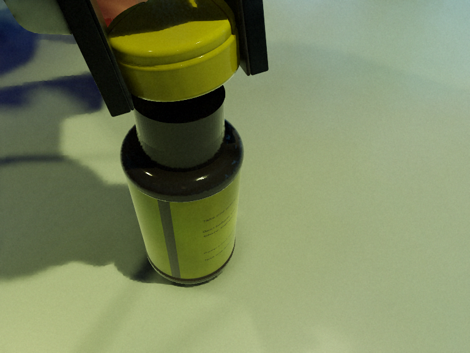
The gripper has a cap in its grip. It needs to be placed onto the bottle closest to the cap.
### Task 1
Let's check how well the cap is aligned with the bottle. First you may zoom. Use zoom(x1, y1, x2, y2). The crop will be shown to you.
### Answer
zoom(50, 0, 260, 210)
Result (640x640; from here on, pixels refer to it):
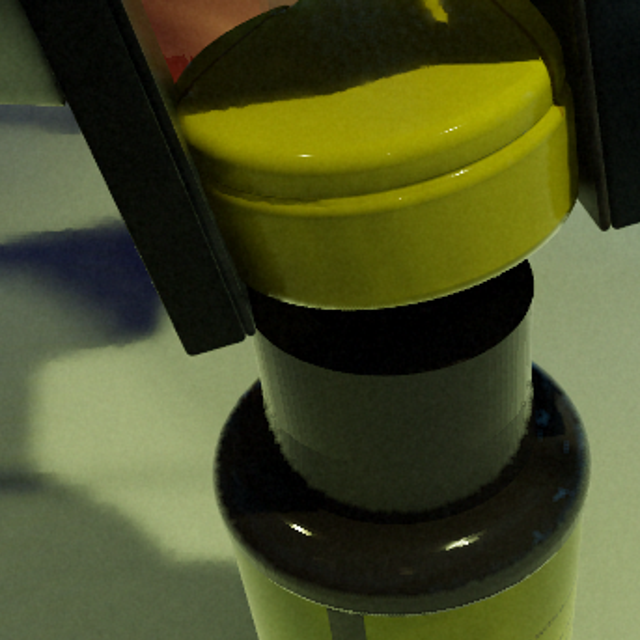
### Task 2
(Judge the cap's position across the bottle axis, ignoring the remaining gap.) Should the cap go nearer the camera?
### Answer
Yes
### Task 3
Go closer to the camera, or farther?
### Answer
Closer.
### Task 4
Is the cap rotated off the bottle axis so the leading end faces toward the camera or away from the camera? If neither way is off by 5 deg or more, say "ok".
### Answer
ok
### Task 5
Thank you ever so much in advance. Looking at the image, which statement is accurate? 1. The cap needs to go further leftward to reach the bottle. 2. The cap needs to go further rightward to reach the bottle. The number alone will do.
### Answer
1
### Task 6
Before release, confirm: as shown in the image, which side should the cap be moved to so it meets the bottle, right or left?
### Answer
Left
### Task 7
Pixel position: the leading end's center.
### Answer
(398, 199)
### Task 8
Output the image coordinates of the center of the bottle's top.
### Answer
(390, 279)
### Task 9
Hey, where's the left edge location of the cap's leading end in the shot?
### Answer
(218, 231)
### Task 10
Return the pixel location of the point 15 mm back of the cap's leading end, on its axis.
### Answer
(365, 64)
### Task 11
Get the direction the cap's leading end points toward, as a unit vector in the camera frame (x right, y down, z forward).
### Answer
[0.11, 0.66, 0.74]
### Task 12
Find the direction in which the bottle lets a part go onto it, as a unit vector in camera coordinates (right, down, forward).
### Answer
[-0.04, 0.65, 0.76]
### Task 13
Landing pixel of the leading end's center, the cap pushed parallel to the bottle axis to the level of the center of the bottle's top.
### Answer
(404, 262)
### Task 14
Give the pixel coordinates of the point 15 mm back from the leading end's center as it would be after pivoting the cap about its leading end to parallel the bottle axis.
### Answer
(387, 65)
